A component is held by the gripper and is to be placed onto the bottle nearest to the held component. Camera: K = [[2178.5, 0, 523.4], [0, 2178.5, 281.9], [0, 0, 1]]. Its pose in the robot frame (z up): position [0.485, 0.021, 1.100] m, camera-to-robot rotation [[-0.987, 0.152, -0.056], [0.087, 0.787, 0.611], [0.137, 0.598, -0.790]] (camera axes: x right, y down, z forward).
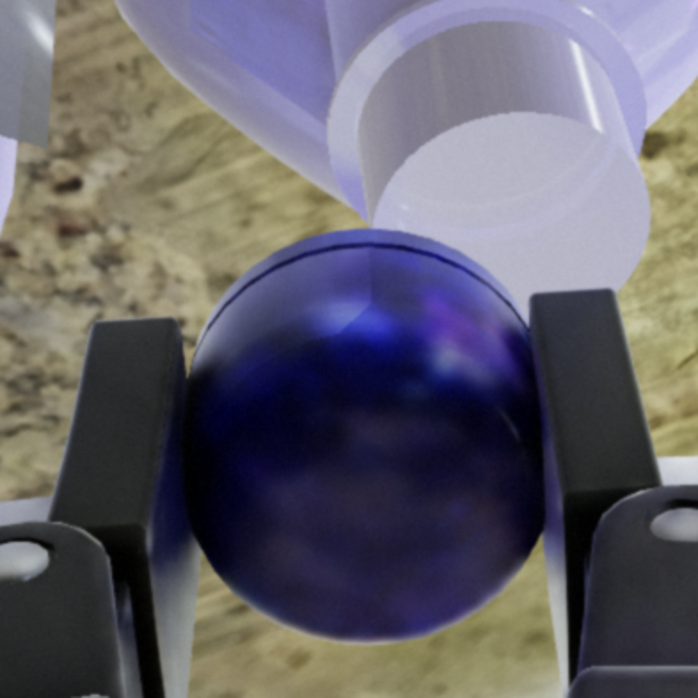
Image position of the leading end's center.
(367, 391)
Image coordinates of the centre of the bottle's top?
(512, 231)
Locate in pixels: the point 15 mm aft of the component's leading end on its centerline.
(369, 474)
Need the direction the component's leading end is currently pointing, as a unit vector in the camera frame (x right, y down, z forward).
[-0.07, -0.40, 0.91]
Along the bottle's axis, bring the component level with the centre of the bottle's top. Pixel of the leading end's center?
(353, 279)
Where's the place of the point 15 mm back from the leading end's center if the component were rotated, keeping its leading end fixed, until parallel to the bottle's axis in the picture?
(382, 508)
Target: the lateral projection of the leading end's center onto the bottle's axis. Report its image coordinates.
(537, 340)
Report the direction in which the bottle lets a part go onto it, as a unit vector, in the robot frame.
[0.00, 0.00, -1.00]
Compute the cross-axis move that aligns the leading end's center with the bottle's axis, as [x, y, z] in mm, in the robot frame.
[-15.1, -2.7, 0.0]
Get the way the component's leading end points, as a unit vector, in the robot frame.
[-0.04, 0.23, -0.97]
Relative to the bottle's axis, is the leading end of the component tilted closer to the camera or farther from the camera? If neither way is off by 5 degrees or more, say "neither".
Farther
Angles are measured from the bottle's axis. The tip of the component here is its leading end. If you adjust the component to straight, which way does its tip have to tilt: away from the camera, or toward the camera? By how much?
Toward the camera, 14 degrees
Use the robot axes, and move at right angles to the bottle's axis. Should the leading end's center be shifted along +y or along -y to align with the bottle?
-y
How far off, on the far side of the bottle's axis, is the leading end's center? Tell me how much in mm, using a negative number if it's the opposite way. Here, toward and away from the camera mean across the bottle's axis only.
2.3
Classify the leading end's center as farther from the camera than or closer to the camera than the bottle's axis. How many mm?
Farther, 2.3 mm
